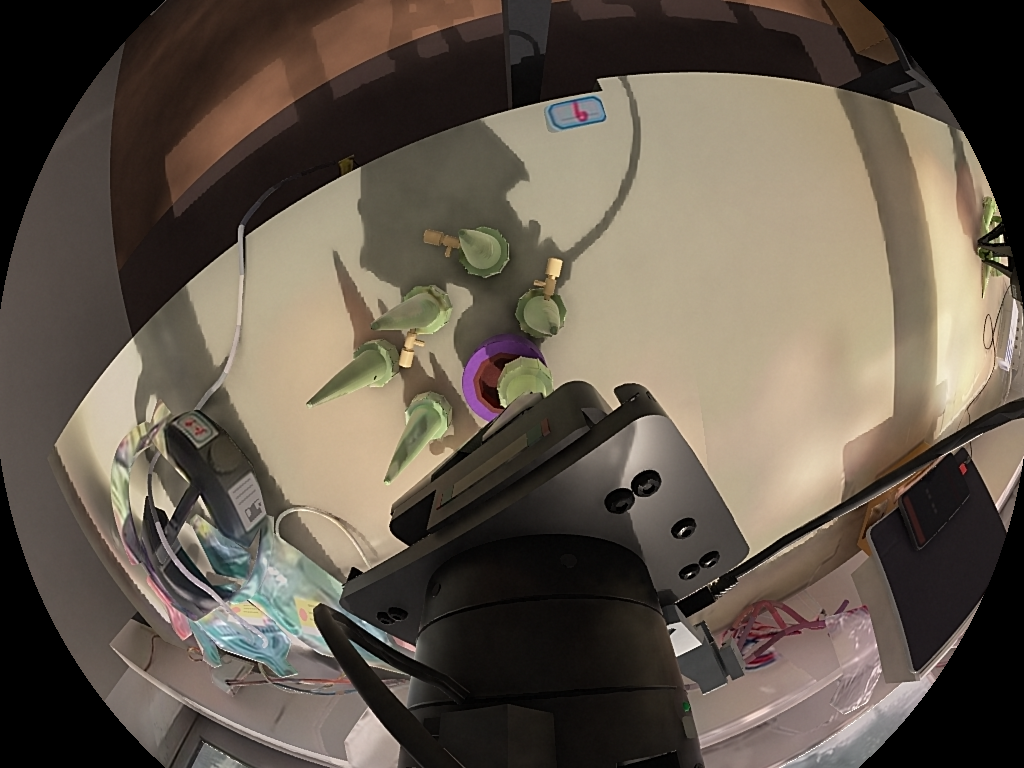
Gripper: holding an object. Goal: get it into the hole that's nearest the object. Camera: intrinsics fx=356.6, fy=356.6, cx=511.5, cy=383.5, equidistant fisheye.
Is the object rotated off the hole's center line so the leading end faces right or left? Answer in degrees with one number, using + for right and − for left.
-0.7
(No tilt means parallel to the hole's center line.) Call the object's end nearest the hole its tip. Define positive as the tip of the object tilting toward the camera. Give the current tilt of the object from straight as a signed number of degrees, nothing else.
7.1
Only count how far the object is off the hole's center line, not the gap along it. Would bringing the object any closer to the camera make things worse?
Yes
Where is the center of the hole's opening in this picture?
[505, 384]
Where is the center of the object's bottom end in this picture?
[525, 381]
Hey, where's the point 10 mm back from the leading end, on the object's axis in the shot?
[525, 388]
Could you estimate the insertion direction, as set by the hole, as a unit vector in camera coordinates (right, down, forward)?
[0.02, -0.28, 0.96]
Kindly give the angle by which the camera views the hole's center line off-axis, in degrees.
16.3°
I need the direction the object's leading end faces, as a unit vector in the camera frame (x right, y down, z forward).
[0.01, -0.39, 0.92]
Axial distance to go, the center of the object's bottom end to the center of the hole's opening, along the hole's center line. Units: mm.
4.6 mm
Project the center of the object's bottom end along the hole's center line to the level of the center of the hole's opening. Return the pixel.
[525, 379]
